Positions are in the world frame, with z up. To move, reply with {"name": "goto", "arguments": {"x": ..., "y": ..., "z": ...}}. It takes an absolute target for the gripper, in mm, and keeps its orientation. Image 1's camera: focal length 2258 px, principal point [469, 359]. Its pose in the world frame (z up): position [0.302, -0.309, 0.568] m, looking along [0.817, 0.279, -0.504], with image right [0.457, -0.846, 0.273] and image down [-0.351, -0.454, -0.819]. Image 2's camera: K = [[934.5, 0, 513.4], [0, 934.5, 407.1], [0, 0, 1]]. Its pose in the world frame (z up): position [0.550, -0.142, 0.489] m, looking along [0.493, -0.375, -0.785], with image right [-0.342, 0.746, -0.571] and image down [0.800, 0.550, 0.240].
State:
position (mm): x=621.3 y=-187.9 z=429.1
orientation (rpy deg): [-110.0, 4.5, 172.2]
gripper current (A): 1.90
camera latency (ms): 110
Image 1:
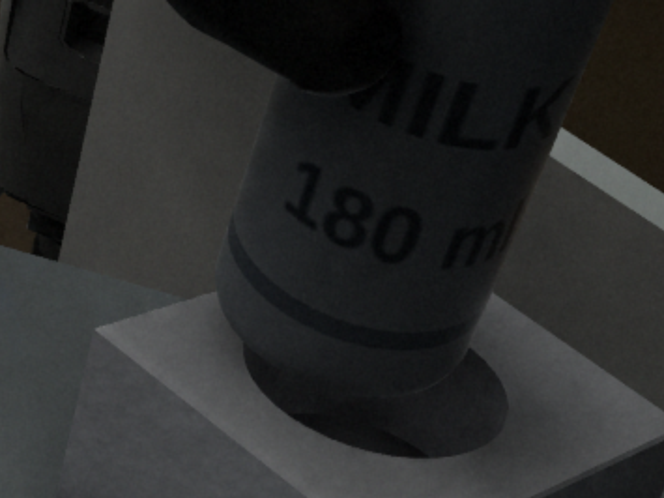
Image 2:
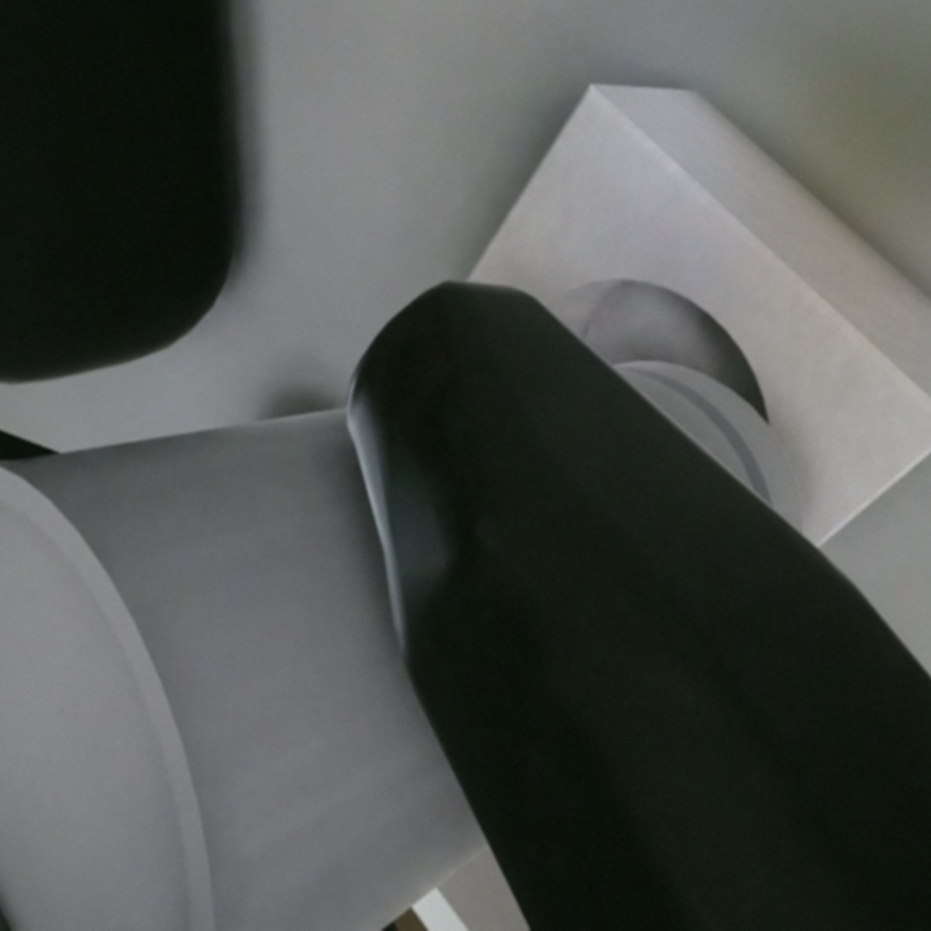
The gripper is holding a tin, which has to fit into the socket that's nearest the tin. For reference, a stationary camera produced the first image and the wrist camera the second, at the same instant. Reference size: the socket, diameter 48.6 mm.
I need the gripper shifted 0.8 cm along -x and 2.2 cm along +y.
{"name": "goto", "arguments": {"x": 613.3, "y": -165.9, "z": 429.1}}
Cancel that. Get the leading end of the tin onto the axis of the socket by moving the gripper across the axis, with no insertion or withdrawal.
{"name": "goto", "arguments": {"x": 615.1, "y": -200.9, "z": 429.1}}
